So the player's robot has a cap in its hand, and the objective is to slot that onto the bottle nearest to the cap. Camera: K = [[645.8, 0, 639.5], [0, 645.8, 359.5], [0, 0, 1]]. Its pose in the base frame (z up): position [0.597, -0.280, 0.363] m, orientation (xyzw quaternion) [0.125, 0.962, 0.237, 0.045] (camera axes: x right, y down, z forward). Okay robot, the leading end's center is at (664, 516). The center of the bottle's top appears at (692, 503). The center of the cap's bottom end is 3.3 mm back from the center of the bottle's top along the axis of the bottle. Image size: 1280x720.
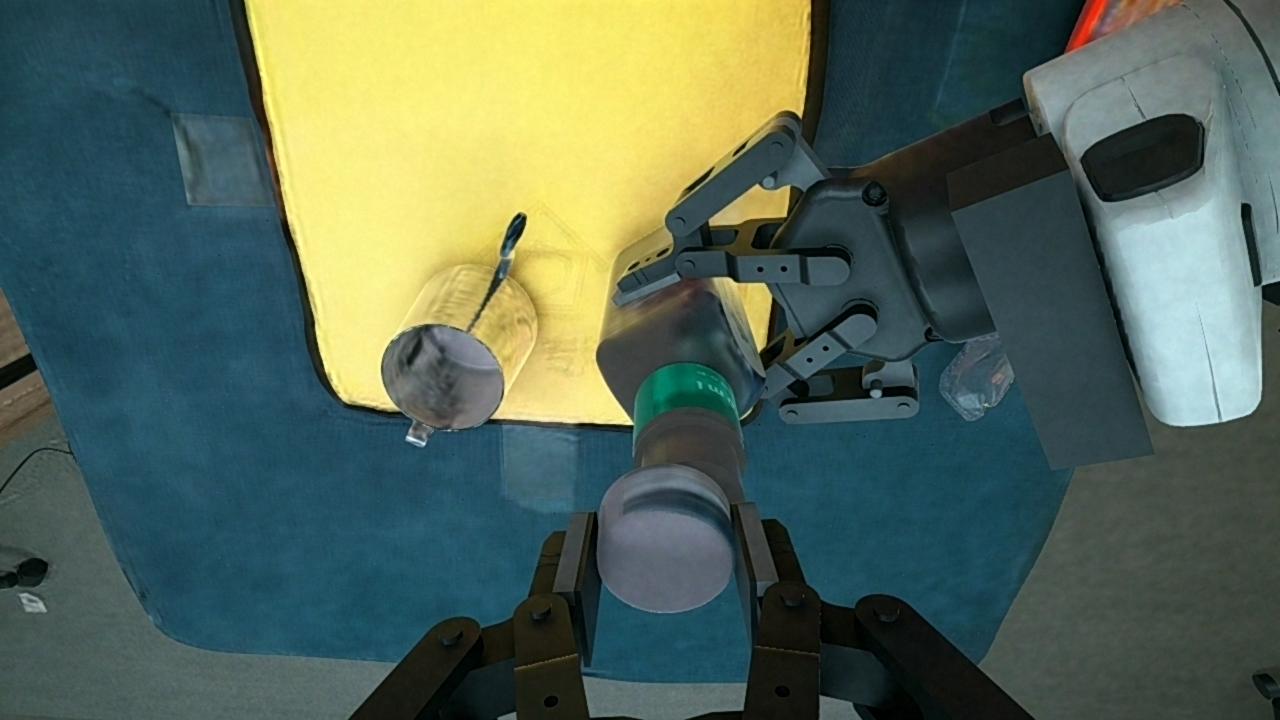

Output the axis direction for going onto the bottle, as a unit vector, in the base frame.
[0.00, 0.00, -1.00]
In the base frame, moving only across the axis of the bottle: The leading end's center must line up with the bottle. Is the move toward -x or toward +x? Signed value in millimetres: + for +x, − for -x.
-8.9
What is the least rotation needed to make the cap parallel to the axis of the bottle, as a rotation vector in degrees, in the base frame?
[-1, 1, 0]
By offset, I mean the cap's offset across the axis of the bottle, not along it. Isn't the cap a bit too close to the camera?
No
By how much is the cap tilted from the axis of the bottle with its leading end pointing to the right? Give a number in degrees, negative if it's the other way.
-1
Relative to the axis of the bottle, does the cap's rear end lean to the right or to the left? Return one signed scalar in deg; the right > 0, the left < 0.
+1
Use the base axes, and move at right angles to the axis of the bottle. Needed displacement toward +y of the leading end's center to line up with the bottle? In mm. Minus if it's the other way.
-0.1
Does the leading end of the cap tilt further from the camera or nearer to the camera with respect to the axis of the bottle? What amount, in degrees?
further, 1°
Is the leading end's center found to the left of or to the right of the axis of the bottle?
left
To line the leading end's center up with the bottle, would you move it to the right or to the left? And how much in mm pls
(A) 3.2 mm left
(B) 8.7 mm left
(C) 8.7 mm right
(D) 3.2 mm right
C
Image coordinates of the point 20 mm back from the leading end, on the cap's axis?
(666, 564)
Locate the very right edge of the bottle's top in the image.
(745, 501)
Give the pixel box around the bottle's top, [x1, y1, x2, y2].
[641, 461, 745, 542]
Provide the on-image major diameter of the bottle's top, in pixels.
104 px
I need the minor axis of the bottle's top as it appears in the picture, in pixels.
81 px
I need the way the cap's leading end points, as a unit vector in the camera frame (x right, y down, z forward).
[0.01, -0.45, 0.89]
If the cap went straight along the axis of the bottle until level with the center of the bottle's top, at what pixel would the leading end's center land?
(664, 508)
